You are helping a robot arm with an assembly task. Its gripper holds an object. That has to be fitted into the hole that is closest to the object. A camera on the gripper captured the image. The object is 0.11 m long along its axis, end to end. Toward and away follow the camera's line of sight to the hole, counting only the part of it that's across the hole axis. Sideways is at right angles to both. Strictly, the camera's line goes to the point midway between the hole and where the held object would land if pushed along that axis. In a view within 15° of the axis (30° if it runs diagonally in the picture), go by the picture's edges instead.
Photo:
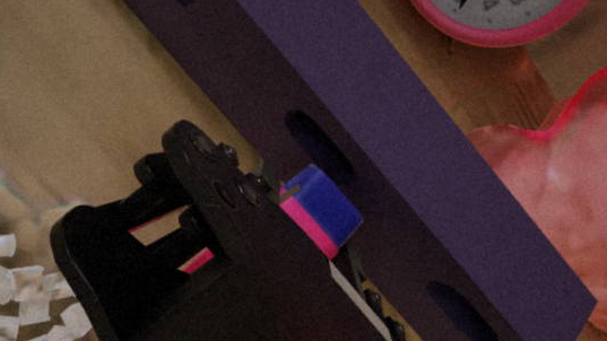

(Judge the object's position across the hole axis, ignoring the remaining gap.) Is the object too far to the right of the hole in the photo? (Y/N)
Y
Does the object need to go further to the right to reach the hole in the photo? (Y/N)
N
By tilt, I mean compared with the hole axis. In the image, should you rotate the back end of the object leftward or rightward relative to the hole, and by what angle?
Rightward, 2°
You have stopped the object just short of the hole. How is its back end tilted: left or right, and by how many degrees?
Left, 2°
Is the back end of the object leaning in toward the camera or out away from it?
away
